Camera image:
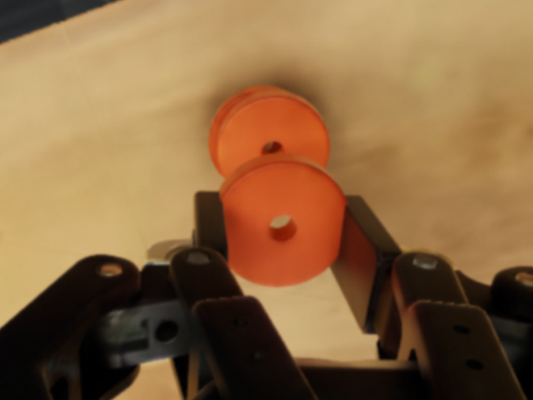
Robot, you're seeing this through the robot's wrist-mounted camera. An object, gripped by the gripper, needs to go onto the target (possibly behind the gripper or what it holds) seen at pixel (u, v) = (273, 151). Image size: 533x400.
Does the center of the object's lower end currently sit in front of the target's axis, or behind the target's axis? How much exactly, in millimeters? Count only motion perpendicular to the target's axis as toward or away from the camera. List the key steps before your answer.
Leading end at (276, 214), target at (273, 151)
Gap along the axis ≈ 34.5 mm
Pushed straight on, it lands at (270, 173)
Its miss has a component of 20.7 px away from the viewer
Scale that way ≈ 2.83 px/mm
Offset = 20.7 / 2.83 = 7.3 mm
Answer: 7.3 mm behind

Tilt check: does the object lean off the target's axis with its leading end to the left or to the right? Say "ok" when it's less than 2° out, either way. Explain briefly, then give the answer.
Leading end at (276, 214)
10 mm back along its center line: (281, 227)
If it were straight, that would be at (278, 229)
The difference has a component of 3.6 px to the right
At about 3.77 px/mm, that's 3.6 / 3.77 = 1.0 mm
Its tail end leans asin(1.0 / 10) = 6° that way, so its leading end points to the left
Answer: Left
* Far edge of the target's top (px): (280, 202)
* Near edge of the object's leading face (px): (266, 152)
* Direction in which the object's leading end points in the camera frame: [0.03, -0.37, 0.93]
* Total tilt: 6°
